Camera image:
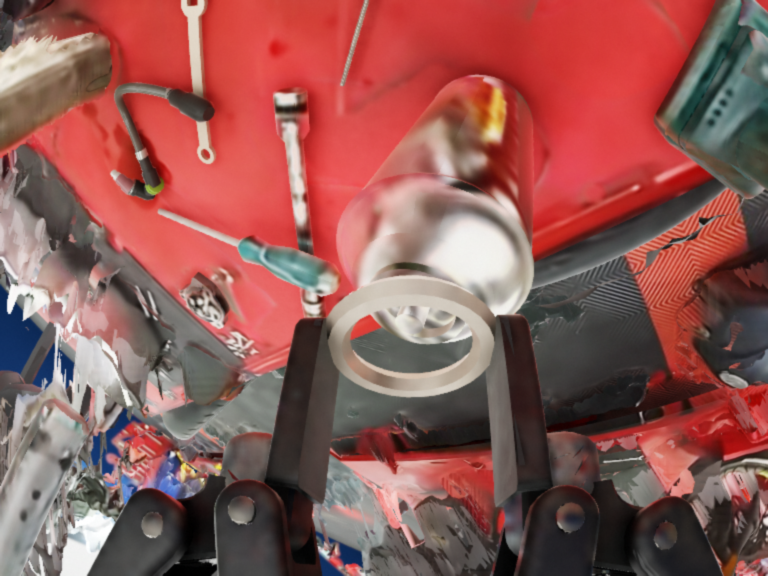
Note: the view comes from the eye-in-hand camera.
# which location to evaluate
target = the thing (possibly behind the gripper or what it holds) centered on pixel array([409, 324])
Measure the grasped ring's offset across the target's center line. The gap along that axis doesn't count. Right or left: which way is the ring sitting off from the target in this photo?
right
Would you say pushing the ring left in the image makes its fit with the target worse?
No
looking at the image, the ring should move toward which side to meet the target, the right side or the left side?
the left side
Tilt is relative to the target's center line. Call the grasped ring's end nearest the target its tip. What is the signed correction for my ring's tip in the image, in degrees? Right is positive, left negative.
14.6°
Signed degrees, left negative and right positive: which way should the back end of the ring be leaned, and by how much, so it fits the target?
-14.6°
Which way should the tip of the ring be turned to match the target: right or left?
Right
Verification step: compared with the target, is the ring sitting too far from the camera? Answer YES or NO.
NO
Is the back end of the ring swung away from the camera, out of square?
No
